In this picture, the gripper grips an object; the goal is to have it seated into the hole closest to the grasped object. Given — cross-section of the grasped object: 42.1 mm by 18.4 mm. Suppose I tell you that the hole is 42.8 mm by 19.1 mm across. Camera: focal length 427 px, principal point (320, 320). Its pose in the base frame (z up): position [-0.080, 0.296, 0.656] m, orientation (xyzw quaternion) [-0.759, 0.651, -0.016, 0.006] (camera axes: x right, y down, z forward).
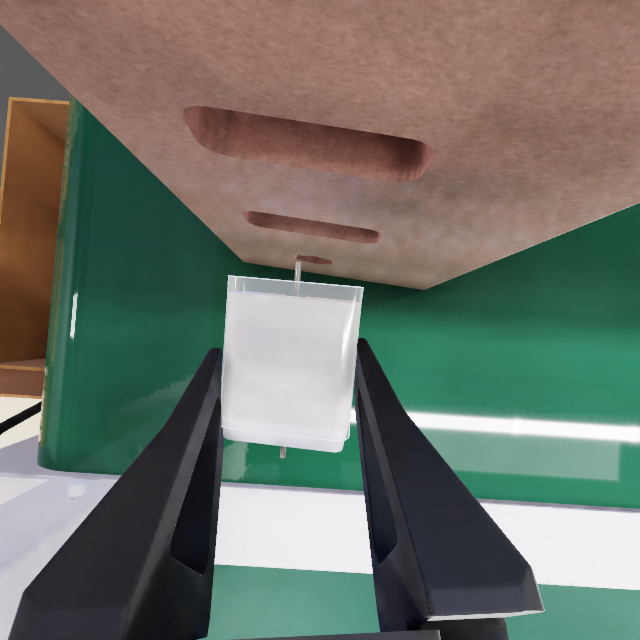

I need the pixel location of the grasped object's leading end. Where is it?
(298, 261)
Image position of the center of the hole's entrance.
(312, 228)
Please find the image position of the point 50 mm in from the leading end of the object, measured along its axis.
(286, 416)
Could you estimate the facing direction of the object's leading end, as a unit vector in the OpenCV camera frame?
[0.09, -0.99, -0.08]
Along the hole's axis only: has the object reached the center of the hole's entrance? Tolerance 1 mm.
No
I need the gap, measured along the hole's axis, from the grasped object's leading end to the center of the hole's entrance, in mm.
10.8 mm
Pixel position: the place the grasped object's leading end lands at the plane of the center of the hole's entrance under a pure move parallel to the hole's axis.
(304, 227)
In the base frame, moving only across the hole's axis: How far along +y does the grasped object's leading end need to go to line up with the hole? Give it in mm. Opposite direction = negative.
-2.7
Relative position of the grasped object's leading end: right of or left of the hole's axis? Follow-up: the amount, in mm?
Left, 2.6 mm
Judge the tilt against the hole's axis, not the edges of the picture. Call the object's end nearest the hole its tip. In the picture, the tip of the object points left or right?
left
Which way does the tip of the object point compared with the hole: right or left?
Left
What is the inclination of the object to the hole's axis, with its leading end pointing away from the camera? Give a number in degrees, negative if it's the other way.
-6
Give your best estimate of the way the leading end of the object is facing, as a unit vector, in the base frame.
[0.99, 0.07, 0.11]
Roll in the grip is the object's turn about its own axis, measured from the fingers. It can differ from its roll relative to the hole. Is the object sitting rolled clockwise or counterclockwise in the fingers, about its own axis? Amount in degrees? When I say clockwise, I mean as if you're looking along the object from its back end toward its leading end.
Counterclockwise, 8 degrees
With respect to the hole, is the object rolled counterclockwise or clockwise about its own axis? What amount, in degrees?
Counterclockwise, 6 degrees
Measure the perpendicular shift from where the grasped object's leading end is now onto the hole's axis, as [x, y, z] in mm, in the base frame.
[0.0, -2.7, 1.2]
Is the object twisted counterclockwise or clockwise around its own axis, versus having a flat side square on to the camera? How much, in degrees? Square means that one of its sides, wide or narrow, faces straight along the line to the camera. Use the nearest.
Counterclockwise, 9 degrees
